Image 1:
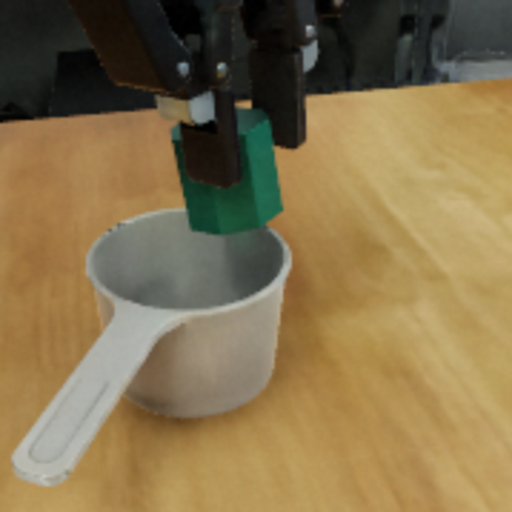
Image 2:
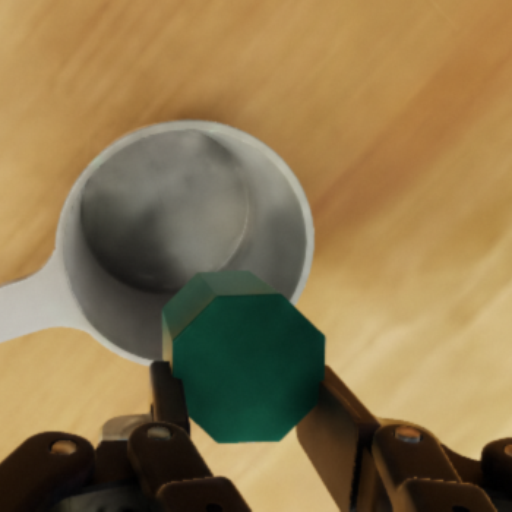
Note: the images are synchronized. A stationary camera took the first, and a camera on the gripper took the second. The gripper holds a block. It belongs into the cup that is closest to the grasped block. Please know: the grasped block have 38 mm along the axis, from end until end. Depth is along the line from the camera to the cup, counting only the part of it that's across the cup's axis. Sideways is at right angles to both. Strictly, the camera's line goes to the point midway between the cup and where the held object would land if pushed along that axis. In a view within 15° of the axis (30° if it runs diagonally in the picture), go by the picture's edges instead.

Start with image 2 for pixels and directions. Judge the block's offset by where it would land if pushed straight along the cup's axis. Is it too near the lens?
No

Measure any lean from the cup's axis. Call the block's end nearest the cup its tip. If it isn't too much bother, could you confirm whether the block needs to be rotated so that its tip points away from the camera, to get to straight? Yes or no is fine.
No

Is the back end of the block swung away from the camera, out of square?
No
